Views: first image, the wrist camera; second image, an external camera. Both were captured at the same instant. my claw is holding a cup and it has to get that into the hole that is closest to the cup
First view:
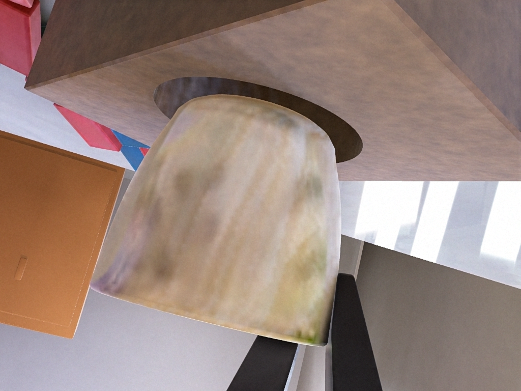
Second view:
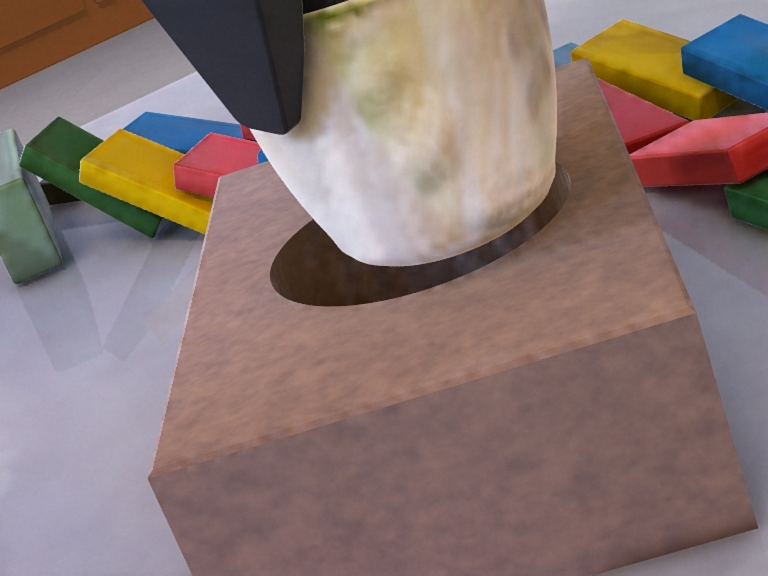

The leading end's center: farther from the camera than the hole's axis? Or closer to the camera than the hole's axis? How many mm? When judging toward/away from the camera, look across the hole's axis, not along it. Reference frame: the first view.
closer, 10.5 mm
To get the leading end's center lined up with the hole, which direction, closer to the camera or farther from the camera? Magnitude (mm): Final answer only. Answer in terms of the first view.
farther, 10.5 mm
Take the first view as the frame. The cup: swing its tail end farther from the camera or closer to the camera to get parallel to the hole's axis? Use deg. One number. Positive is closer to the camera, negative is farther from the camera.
+1
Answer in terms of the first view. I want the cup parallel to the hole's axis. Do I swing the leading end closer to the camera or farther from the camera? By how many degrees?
farther, 1 deg
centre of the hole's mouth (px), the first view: [257, 127]
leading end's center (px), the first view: [258, 121]
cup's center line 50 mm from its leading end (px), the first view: [209, 315]
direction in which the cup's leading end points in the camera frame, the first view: [0.24, -0.95, 0.19]
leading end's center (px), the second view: [451, 221]
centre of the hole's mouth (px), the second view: [418, 225]
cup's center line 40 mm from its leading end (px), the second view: [376, 15]
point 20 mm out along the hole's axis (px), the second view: [383, 127]
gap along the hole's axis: 1.9 mm
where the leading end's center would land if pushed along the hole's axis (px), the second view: [454, 230]
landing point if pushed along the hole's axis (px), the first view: [260, 114]
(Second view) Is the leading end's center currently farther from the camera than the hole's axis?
no
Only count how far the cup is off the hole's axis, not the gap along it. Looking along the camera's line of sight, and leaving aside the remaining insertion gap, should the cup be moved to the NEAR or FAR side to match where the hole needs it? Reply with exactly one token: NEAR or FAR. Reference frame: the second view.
FAR
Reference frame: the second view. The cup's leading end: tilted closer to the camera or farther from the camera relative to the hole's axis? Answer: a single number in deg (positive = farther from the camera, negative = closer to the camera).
-1
